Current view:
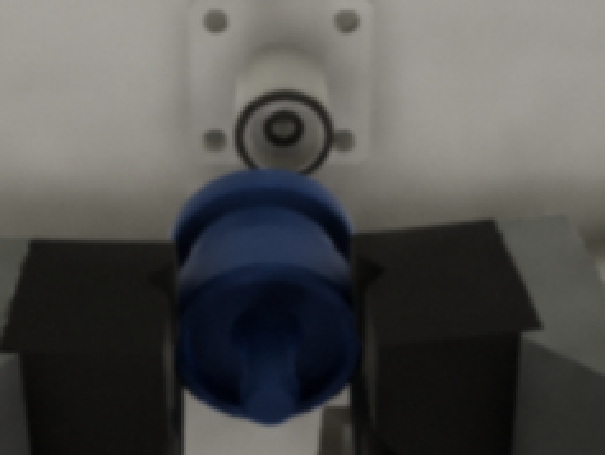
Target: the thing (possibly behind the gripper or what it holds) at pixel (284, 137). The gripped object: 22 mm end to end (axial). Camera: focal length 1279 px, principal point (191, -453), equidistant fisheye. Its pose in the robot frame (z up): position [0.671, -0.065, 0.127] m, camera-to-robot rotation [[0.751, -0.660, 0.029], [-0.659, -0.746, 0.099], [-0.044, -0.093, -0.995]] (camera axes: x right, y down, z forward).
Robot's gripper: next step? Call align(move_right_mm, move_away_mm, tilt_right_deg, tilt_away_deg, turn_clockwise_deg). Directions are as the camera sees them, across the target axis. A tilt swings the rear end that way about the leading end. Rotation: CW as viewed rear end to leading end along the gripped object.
align(2.2, -5.4, -1, -3, 0)
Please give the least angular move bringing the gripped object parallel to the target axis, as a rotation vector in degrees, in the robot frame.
[-3, 1, 0]
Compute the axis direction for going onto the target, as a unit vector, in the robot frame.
[0.00, 0.00, -1.00]
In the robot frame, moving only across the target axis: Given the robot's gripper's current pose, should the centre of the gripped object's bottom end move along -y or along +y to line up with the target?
+y
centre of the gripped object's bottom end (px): (261, 246)
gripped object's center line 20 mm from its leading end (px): (269, 387)
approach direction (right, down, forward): [0.04, 0.09, 0.99]
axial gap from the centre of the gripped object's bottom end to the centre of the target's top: 10.3 mm
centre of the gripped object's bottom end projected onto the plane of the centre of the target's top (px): (260, 195)
